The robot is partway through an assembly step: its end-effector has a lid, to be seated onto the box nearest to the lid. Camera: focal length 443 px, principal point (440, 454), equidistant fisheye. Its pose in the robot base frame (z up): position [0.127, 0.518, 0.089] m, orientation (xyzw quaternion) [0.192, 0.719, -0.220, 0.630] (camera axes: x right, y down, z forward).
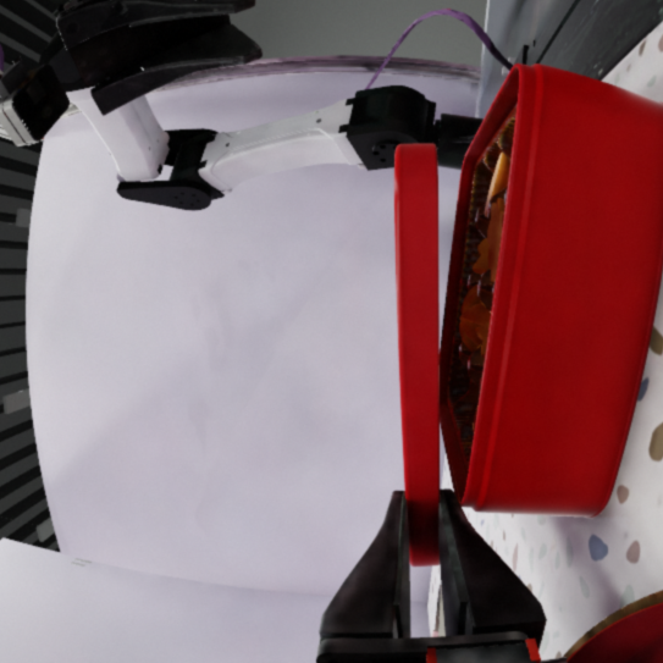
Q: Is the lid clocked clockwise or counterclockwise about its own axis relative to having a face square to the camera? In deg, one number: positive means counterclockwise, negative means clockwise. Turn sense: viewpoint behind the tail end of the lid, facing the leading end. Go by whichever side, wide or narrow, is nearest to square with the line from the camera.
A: -14
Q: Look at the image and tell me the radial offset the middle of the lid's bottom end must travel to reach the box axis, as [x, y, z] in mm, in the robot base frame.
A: [-31.3, -12.9, 0.0]
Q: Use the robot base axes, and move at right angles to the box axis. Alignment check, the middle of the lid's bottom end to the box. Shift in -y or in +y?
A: -y
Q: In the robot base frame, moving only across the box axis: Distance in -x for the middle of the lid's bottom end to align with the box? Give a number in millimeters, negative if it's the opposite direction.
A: 31.3
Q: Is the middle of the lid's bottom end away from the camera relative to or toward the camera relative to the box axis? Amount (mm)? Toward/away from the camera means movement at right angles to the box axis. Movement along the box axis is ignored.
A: Hard to tell from this view: somewhere between 7.0 mm toward and 13.0 mm away. A closer look or another angle would help.
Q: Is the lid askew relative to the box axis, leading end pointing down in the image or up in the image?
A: Up
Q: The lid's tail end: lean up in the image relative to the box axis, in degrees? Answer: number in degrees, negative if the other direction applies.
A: -7
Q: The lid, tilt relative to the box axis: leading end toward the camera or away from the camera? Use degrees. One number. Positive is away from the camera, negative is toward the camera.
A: -1
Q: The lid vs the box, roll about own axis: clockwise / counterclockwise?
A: Clockwise
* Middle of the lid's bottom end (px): (431, 338)
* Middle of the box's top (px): (463, 281)
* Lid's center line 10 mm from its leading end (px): (413, 338)
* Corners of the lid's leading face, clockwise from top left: (439, 130), (441, 588), (428, 420), (425, 185)
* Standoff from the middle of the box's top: 12.9 mm
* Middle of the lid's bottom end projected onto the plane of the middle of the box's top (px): (454, 340)
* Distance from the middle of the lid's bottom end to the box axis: 33.8 mm
